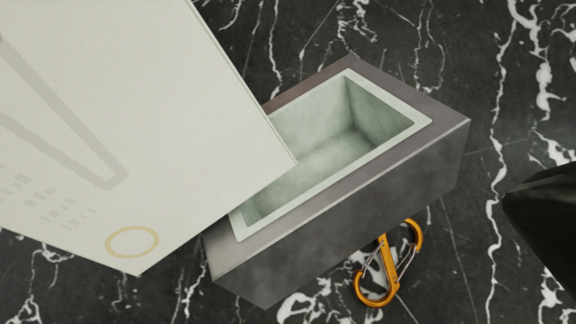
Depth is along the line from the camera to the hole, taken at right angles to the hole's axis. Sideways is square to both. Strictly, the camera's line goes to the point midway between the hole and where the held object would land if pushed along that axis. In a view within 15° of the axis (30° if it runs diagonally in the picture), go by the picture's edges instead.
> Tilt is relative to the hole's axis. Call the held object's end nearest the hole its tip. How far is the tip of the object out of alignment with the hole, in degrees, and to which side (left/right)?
5 degrees, right
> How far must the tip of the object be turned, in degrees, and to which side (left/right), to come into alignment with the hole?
5 degrees, left
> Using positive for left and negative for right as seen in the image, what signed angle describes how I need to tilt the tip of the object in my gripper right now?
5°
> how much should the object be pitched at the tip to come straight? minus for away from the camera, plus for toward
-3°
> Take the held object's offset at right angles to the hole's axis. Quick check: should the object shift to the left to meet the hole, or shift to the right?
It should shift to the right.
